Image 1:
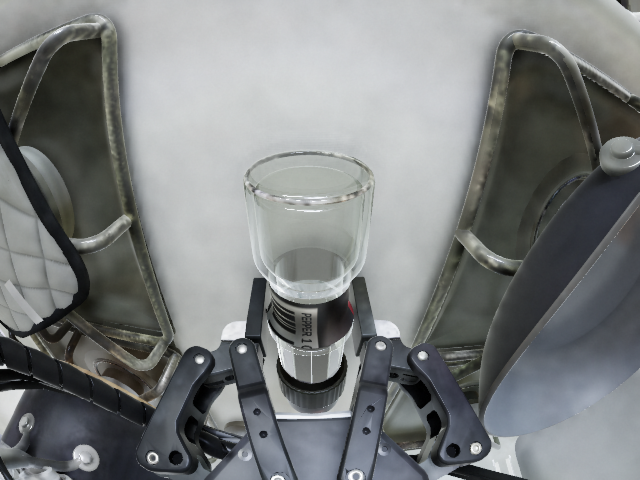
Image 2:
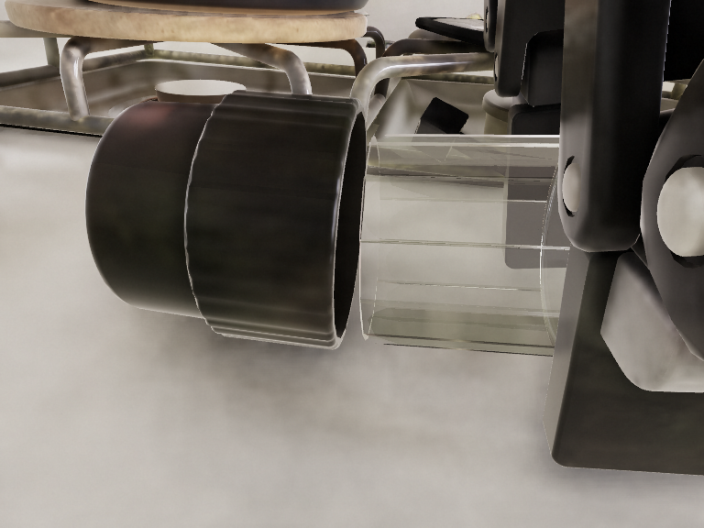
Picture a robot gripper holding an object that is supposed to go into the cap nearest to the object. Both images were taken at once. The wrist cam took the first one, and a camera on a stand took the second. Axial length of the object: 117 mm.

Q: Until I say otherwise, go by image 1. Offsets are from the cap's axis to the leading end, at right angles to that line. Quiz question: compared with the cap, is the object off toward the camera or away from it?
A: Away from it
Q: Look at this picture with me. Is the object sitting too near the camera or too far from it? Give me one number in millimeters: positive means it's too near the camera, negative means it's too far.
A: -2 mm
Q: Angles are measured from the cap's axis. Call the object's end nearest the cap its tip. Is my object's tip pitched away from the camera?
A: Yes.
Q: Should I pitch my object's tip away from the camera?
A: No.
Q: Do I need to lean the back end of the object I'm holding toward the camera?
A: No.
